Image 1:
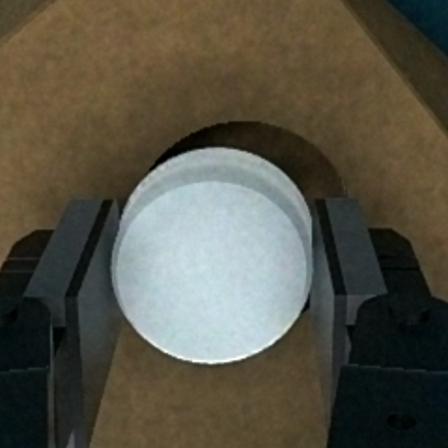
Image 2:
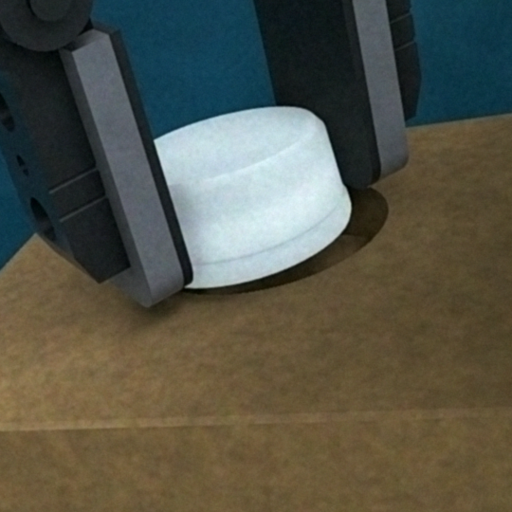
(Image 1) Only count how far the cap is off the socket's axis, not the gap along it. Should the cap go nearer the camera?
Yes
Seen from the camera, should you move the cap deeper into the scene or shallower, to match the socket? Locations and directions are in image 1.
Shallower
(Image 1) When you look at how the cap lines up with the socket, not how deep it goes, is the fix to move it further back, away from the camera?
No
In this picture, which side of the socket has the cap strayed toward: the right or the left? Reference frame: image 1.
It has strayed toward the left.
